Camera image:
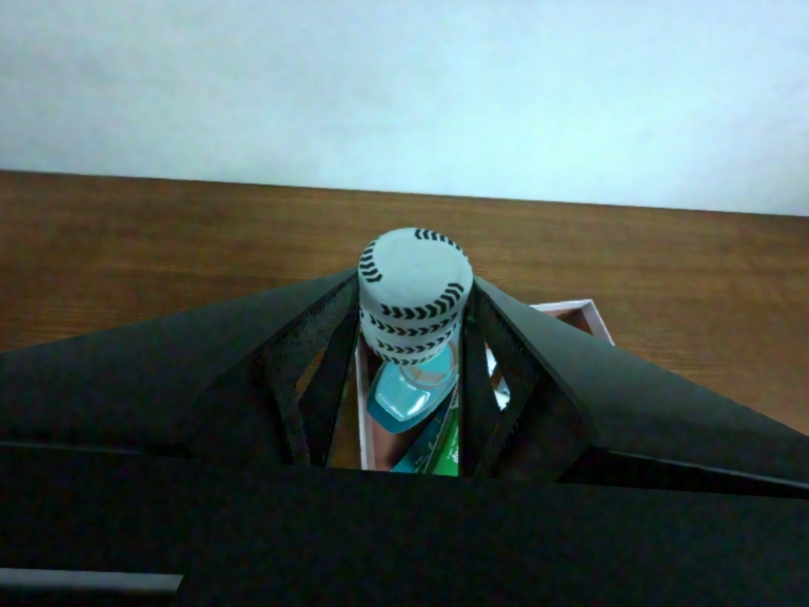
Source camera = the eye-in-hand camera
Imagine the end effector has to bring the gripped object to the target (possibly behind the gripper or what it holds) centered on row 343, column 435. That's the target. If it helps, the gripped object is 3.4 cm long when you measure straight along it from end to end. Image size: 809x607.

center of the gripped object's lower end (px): (406, 325)
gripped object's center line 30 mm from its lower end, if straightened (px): (412, 287)
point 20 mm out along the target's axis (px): (444, 327)

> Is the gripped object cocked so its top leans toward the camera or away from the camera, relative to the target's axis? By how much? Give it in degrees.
away, 9 degrees
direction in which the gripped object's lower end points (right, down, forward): [-0.07, 0.54, 0.84]
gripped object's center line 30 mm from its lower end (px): (415, 273)
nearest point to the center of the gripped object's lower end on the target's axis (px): (439, 335)

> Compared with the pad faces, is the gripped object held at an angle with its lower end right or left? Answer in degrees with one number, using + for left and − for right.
0
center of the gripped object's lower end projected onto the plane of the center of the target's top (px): (405, 333)
